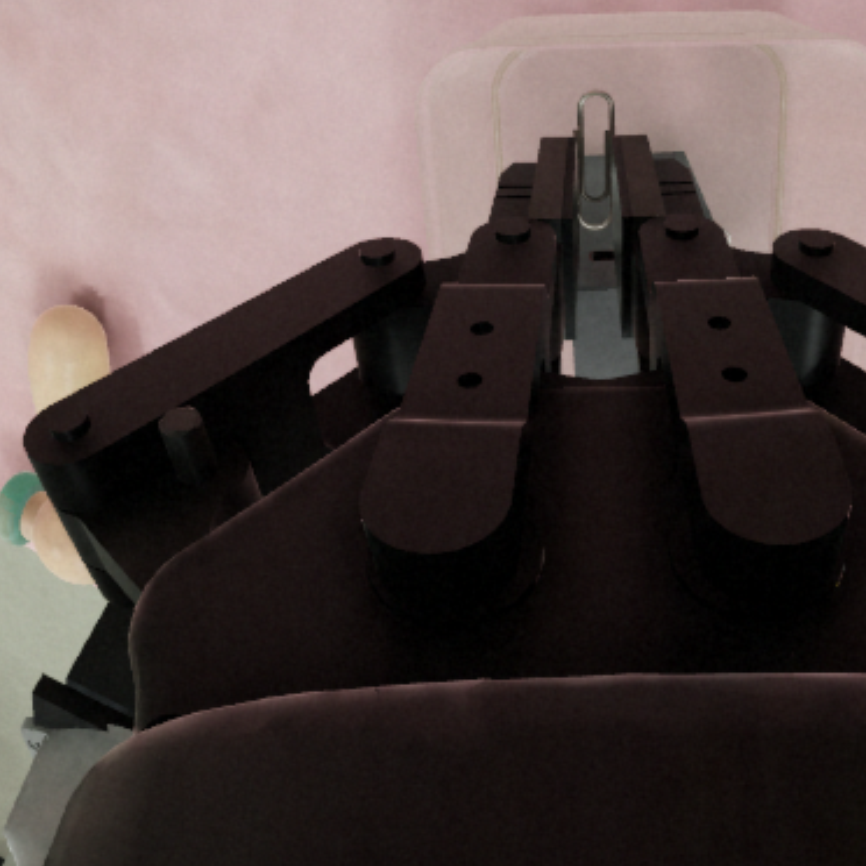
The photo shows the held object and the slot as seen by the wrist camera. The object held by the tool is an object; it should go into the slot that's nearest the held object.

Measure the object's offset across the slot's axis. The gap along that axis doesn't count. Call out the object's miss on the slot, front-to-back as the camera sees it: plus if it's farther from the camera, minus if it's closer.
-7.6 mm
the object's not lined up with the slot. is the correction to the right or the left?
to the right
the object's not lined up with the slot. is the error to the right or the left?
to the left
